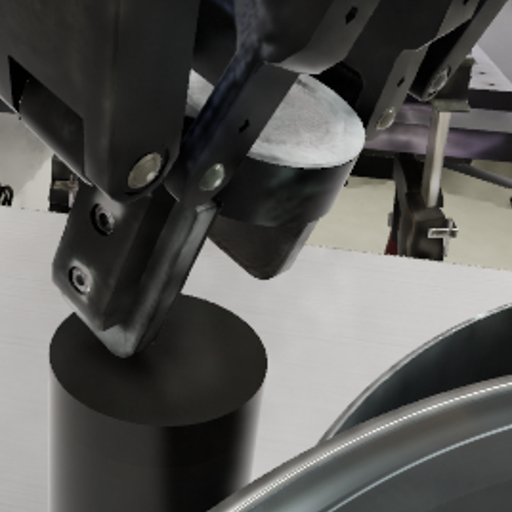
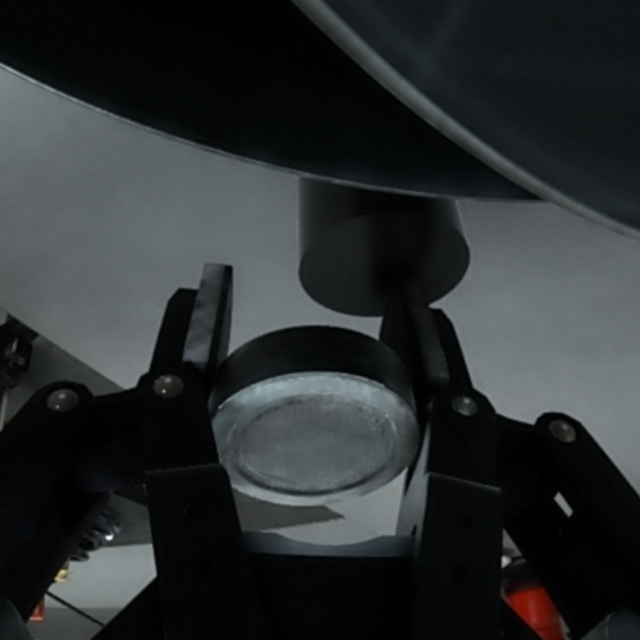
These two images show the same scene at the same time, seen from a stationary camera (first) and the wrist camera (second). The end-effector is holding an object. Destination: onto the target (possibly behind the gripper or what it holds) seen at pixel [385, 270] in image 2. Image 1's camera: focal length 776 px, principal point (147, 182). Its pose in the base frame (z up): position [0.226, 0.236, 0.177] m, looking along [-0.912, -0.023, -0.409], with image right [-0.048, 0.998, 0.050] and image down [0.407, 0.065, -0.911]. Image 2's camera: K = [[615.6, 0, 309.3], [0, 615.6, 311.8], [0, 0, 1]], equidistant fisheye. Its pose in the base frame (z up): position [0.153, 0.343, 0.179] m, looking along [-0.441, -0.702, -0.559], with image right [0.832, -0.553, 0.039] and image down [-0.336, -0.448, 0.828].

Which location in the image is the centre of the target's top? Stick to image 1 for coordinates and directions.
(157, 349)

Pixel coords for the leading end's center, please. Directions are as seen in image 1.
(232, 156)

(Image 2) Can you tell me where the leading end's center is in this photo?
(310, 399)

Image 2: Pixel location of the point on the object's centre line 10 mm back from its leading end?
(312, 438)

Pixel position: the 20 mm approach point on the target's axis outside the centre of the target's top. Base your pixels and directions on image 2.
(395, 343)

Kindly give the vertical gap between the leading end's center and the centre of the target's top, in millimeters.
33.4

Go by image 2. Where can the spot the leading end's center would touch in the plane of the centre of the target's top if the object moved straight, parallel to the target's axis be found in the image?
(305, 269)

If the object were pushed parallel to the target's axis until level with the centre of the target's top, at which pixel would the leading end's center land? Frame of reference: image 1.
(217, 308)

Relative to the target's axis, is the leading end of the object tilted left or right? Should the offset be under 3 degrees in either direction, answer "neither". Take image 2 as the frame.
neither

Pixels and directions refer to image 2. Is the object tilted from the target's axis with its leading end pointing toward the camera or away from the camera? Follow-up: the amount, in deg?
15.4 degrees away

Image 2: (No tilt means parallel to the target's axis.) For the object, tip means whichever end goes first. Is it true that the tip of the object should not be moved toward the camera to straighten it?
No

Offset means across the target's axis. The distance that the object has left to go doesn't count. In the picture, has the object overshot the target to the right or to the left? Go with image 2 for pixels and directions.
It has overshot to the left.

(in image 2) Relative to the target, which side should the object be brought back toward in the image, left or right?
Right

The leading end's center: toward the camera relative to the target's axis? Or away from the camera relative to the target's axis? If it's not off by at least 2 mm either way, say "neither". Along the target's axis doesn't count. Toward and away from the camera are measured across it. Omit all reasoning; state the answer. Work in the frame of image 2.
Toward
